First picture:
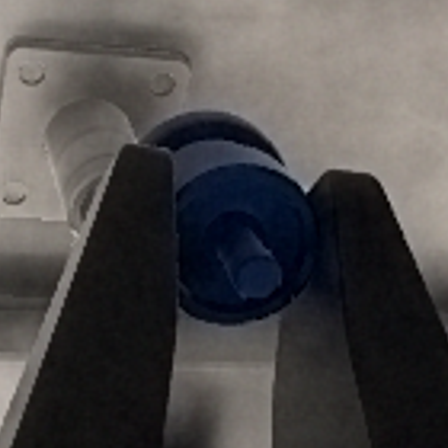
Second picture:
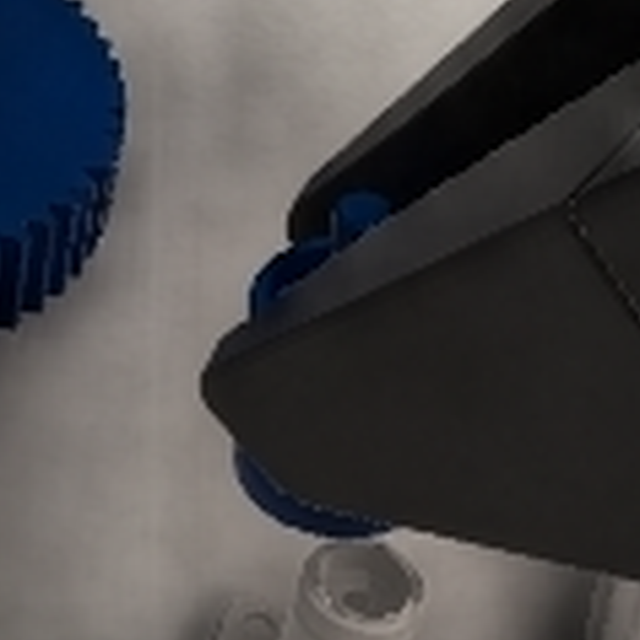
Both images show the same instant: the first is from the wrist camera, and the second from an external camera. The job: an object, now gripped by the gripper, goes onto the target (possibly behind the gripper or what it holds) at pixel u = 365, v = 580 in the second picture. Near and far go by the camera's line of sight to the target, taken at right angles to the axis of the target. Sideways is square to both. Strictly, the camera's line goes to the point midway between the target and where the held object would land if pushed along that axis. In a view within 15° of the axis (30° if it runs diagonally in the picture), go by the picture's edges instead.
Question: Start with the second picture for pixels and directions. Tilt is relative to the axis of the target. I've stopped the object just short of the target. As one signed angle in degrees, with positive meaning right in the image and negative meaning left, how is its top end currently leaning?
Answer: -8.9°
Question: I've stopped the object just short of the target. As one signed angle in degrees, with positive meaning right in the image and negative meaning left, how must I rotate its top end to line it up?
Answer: 8.9°
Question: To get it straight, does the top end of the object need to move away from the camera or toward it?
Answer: Away
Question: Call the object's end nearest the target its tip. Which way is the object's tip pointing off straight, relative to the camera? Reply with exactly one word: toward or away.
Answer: away
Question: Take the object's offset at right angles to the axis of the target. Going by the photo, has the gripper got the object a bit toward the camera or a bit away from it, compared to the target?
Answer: A bit away from the camera, 6.1 mm.
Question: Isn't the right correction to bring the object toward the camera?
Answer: Yes
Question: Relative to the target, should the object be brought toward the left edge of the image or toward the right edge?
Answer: It should be brought toward the right edge.
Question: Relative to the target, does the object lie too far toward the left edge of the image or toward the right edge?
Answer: It lies too far toward the left edge.
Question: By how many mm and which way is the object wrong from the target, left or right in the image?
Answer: 4.2 mm left
